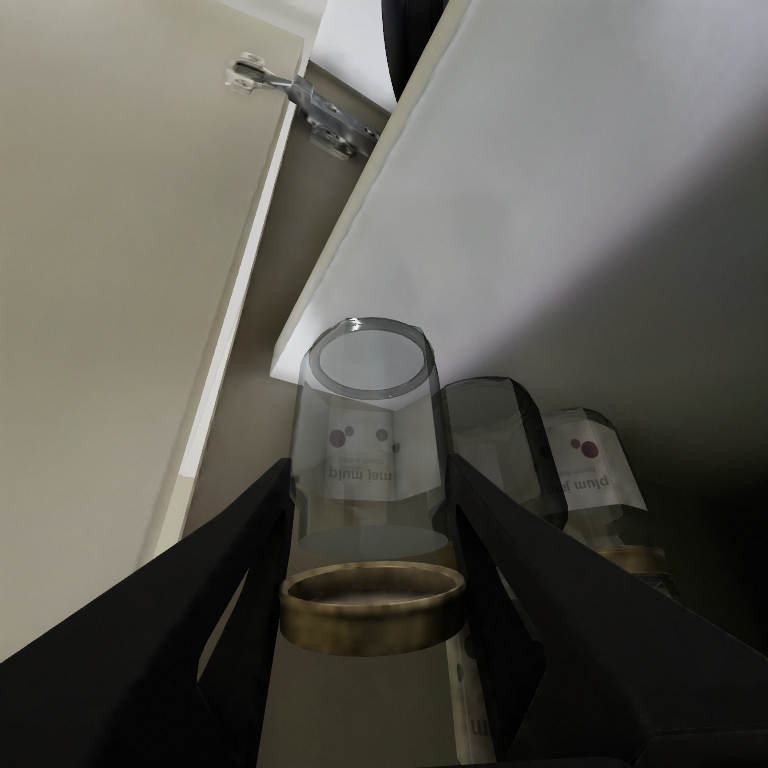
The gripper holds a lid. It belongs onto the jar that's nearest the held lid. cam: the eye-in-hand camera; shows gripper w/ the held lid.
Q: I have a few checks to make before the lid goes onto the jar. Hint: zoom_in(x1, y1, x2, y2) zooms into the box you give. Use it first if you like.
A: zoom_in(220, 400, 550, 730)
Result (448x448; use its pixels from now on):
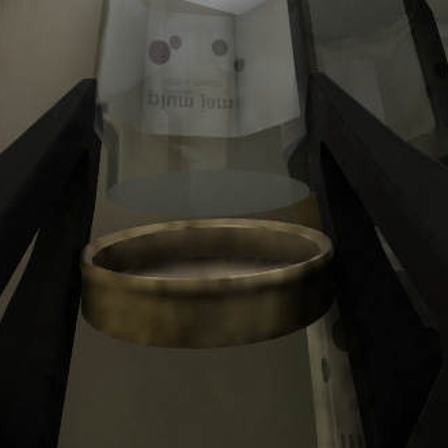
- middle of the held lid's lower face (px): (207, 241)
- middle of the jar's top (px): (208, 197)
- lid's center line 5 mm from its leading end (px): (207, 270)
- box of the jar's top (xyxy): [105, 170, 310, 216]
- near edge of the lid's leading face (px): (208, 279)
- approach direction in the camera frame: [-0.02, -0.82, 0.57]
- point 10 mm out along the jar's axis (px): (208, 252)
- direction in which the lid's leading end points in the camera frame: [-0.03, -0.97, 0.26]
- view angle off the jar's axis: 78°
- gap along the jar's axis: 8.3 mm
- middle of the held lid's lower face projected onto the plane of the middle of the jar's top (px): (207, 196)

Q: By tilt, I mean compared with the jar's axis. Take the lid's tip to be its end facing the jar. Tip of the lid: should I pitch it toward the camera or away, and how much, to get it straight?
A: Away, 20°

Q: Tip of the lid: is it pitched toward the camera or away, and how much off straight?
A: Toward, 20°

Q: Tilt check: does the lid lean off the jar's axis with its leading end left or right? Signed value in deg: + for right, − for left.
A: -1
